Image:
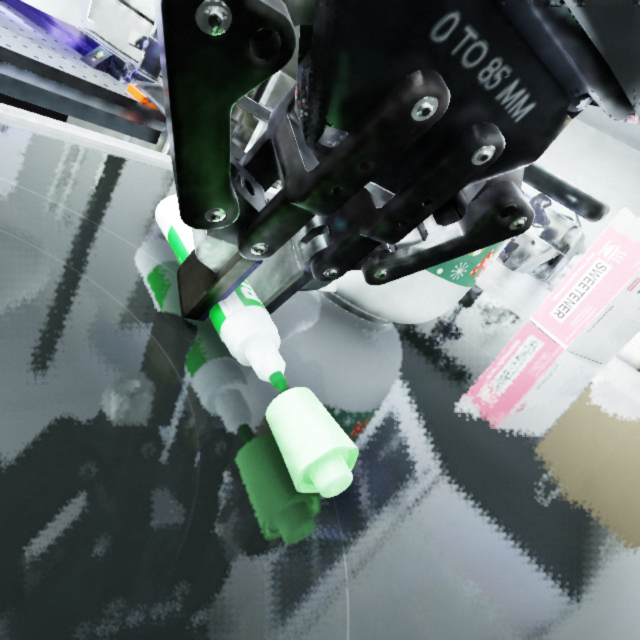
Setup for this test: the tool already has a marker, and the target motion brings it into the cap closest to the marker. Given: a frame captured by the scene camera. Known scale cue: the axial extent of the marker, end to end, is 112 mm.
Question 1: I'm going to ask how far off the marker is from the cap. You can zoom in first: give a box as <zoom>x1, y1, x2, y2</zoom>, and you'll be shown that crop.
<zoom>200, 310, 350, 460</zoom>
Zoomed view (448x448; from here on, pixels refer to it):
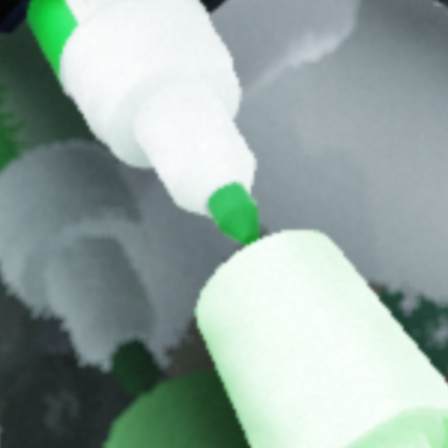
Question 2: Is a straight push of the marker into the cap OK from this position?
Yes. It's lined up and straight, so push it straight in.
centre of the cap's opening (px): [268, 287]
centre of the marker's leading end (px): [251, 239]
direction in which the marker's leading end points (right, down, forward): [0.47, 0.60, -0.64]
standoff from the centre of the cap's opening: 5 mm
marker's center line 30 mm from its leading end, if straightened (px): [139, 53]
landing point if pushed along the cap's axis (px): [273, 275]
